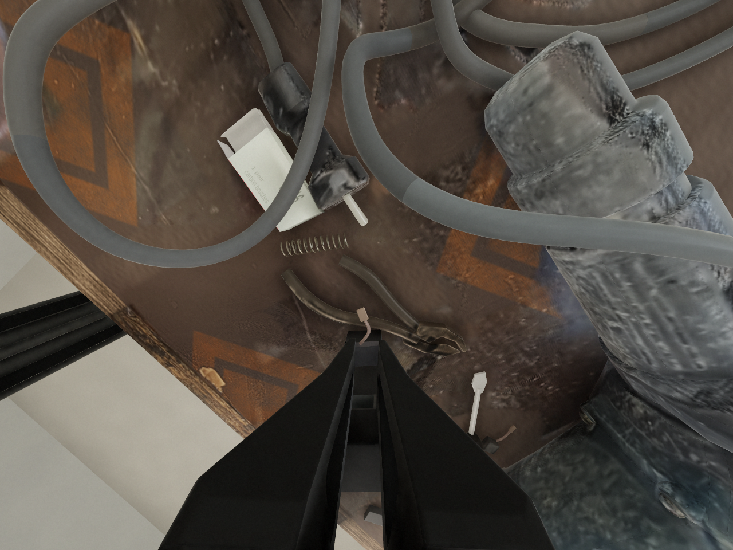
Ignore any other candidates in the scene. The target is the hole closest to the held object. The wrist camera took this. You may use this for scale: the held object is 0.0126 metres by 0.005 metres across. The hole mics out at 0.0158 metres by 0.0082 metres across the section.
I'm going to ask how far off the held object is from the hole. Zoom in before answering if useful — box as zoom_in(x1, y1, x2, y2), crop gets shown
zoom_in(250, 280, 430, 460)
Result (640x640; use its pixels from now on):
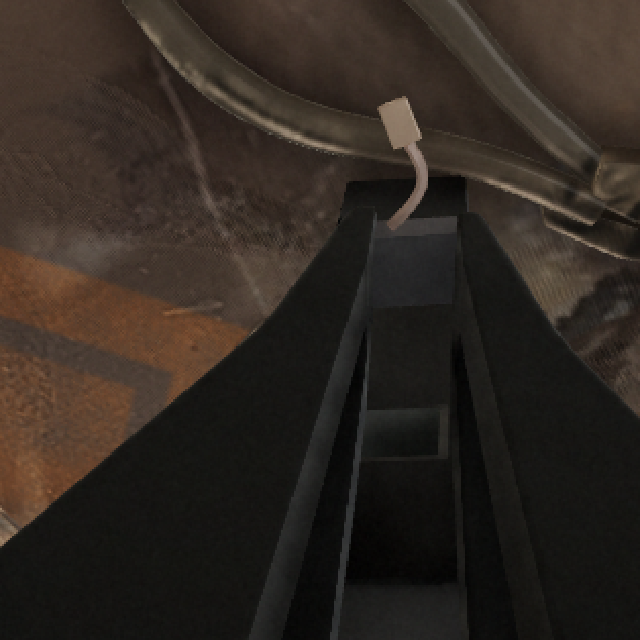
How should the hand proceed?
Tilt the held object's rear end 7° to the left and 6° toward the viewer, pivoting on its leading end. Twist it 12° clockwise, as seen from its rear end. Shift the held object 6 mm to the left. Then slide it straight in.
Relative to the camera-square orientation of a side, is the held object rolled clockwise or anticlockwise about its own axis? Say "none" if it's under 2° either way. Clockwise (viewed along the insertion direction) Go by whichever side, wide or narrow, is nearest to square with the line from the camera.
Anticlockwise
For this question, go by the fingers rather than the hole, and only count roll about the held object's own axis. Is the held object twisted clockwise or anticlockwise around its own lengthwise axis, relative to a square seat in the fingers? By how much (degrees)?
10° anticlockwise
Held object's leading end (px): (412, 296)
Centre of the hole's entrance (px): (383, 432)
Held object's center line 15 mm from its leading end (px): (414, 192)
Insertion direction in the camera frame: [0.09, 0.95, 0.29]
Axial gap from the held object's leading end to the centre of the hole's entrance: 21 mm
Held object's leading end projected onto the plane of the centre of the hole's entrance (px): (426, 420)
